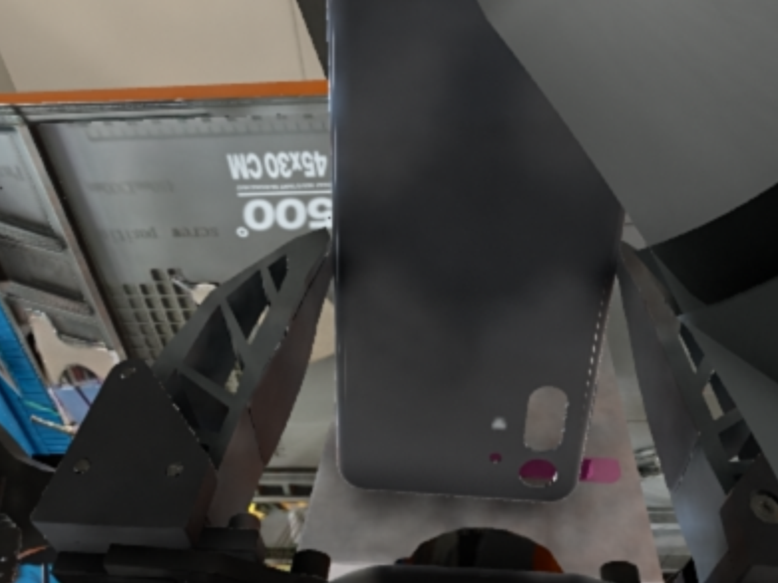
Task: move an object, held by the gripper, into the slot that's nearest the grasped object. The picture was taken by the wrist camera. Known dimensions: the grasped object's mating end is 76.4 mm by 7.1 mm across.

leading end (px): (456, 492)
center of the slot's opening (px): (480, 462)
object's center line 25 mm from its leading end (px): (461, 431)
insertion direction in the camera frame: [-0.05, 0.85, 0.53]
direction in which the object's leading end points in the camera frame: [-0.06, 0.91, 0.41]
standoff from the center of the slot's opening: 2 mm
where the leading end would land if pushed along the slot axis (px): (455, 496)

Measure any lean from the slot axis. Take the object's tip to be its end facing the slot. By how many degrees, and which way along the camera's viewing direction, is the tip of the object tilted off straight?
8° toward the camera

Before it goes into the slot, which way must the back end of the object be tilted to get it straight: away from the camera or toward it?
The back end must be tilted 8° toward the camera.

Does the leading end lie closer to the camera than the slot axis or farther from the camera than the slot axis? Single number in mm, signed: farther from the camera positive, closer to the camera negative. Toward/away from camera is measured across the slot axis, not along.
-14

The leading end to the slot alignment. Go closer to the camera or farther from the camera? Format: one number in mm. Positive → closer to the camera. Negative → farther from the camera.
-14

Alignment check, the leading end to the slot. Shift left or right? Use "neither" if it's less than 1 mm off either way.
right

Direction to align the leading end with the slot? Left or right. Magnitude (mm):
7 mm right

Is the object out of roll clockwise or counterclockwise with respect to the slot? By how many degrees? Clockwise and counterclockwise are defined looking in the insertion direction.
0°
